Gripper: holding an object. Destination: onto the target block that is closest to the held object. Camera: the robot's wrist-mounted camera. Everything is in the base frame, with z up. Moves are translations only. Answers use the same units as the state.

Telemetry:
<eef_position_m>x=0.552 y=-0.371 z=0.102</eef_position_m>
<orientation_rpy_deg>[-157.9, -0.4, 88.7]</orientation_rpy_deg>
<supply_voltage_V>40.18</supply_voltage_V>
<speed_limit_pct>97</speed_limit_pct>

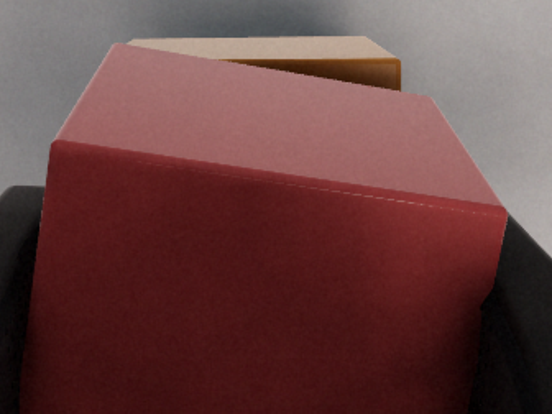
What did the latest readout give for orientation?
[-157.9, -0.4, 88.7]
